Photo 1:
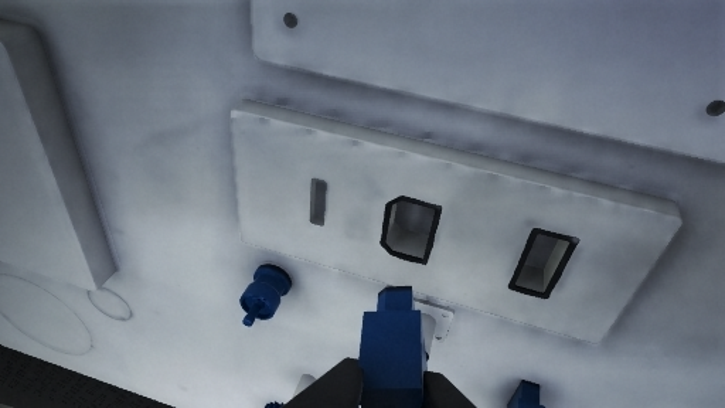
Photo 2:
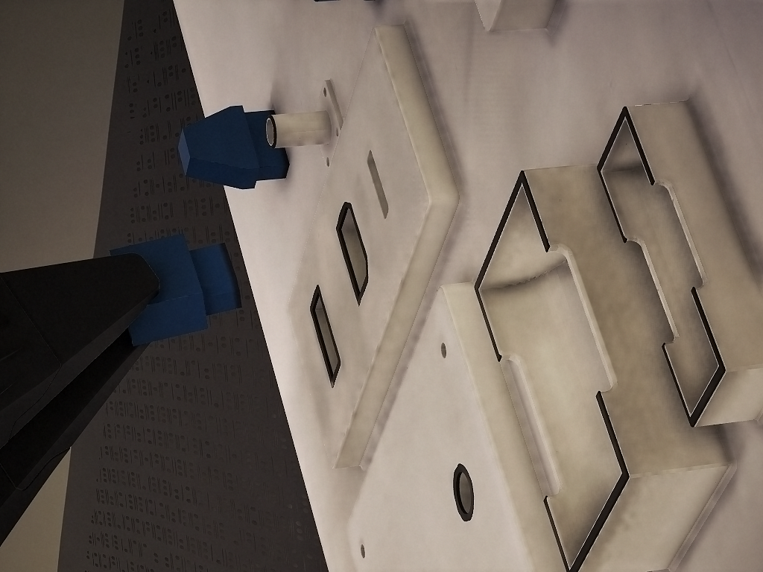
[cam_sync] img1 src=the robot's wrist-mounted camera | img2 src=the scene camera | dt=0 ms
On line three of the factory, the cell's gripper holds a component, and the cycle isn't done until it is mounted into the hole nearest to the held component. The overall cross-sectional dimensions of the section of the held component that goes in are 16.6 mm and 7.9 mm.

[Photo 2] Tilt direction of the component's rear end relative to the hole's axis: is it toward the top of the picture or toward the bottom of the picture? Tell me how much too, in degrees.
7 degrees down
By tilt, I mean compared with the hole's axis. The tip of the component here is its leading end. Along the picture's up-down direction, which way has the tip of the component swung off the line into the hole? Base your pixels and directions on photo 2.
Upward
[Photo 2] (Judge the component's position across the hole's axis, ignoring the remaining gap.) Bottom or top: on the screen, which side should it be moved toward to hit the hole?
top
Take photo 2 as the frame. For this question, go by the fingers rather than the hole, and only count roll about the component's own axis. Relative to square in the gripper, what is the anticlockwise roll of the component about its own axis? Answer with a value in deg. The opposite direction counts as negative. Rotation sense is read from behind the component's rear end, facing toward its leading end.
15
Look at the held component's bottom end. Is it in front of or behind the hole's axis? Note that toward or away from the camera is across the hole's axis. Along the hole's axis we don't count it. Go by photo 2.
behind
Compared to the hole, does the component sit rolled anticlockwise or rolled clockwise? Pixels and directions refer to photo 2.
anticlockwise
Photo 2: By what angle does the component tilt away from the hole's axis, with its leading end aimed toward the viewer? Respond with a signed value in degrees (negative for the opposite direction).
9
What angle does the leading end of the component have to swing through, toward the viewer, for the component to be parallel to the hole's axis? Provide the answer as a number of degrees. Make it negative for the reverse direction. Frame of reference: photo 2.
-9
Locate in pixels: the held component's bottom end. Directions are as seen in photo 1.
x=398, y=310
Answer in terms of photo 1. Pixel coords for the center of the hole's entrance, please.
x=408, y=230
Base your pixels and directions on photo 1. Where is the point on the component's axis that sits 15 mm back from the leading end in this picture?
x=396, y=366
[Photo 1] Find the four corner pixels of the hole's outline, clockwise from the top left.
x=393, y=198, x=435, y=209, x=422, y=260, x=383, y=249
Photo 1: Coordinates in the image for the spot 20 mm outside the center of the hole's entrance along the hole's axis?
x=391, y=280
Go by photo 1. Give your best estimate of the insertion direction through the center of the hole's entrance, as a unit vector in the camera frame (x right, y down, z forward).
[0.28, -0.59, 0.76]
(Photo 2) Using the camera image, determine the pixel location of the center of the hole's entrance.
x=353, y=249
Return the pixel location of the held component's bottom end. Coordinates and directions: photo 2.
x=232, y=272
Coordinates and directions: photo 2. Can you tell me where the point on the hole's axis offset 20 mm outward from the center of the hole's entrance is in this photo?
x=271, y=257
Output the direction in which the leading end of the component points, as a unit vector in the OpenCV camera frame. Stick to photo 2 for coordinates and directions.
[0.96, -0.23, 0.15]
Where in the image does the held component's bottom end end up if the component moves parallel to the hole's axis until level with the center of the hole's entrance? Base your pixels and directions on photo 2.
x=350, y=260
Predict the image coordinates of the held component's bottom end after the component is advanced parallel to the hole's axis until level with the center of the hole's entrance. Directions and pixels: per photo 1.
x=421, y=232
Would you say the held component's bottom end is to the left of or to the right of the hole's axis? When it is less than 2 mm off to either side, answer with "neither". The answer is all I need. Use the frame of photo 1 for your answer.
right
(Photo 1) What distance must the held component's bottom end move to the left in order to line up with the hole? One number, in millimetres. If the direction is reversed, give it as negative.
3.7
